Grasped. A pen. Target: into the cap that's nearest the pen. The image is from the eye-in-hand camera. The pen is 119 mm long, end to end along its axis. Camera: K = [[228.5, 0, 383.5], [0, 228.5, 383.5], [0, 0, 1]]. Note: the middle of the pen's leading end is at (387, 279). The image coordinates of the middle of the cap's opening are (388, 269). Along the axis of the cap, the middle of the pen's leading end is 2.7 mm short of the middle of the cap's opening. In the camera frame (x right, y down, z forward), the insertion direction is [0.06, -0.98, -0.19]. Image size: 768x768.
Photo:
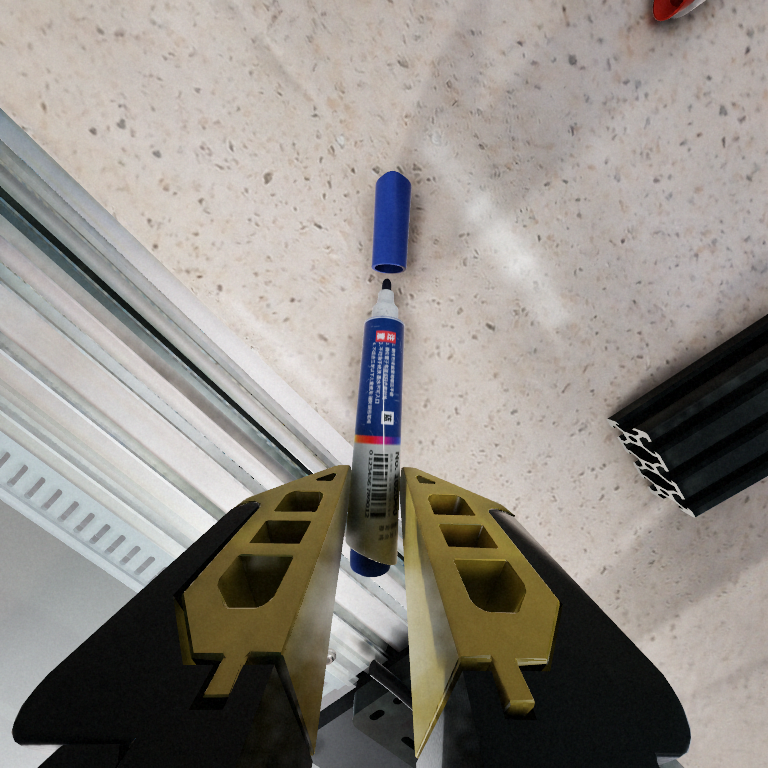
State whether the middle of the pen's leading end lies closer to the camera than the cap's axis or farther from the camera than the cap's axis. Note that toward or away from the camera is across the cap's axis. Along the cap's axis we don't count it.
Farther
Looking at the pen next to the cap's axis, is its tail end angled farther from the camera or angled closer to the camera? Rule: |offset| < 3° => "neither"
Closer
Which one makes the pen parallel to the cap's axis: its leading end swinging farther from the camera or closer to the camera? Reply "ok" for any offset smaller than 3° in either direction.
Closer
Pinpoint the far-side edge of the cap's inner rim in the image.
(388, 273)
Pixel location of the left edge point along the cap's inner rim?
(374, 268)
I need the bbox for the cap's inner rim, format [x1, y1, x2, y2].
[374, 264, 402, 273]
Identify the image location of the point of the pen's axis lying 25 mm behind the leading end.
(384, 327)
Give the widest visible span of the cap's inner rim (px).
28
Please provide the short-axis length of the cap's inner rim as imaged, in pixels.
8
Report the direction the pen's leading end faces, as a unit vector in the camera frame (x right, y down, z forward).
[0.05, -0.98, 0.20]
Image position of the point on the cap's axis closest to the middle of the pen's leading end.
(388, 275)
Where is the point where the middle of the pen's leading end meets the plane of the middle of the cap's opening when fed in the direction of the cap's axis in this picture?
(387, 273)
